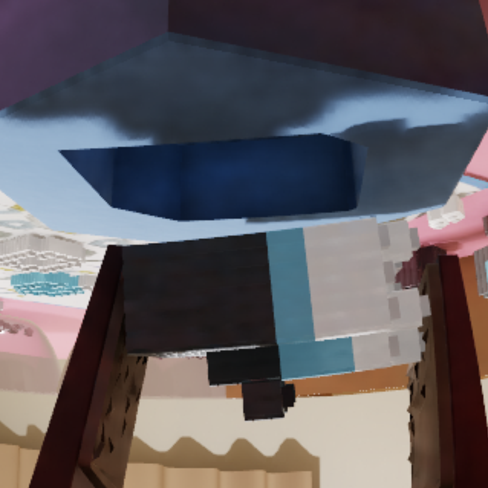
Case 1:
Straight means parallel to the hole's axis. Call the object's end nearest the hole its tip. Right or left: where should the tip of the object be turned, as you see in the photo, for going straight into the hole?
right

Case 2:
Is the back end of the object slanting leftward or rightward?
It slants rightward.

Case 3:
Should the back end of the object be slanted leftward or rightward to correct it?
It should be slanted leftward.

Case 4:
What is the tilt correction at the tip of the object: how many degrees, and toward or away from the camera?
3° away from the camera

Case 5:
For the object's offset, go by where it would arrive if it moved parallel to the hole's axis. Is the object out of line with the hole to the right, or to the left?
right

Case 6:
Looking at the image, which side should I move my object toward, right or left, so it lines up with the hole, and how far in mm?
Left, 8.7 mm

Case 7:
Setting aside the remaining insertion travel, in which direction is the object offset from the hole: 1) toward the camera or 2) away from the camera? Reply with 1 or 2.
2

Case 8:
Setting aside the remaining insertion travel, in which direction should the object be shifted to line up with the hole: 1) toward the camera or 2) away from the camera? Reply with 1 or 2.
1
